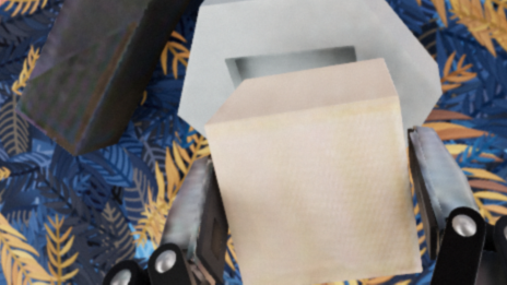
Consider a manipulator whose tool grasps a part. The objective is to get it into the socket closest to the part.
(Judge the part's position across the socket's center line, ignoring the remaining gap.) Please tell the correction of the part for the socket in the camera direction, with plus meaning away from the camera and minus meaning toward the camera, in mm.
+7.4 mm
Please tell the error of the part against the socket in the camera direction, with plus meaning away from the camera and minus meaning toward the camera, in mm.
-7.4 mm
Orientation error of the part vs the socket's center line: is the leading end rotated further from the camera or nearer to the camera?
Further
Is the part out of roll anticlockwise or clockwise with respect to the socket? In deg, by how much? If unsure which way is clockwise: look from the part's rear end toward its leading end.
Anticlockwise, 1°
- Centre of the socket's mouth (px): (301, 105)
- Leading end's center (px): (324, 135)
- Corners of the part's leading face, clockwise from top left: (243, 79), (383, 57), (402, 189), (271, 206)
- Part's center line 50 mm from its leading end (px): (317, 189)
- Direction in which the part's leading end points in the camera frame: [0.06, -0.26, 0.96]
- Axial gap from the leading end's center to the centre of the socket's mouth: 2.57 cm
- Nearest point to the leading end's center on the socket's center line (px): (292, 141)
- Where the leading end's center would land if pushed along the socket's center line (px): (330, 99)
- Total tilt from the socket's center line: 22°
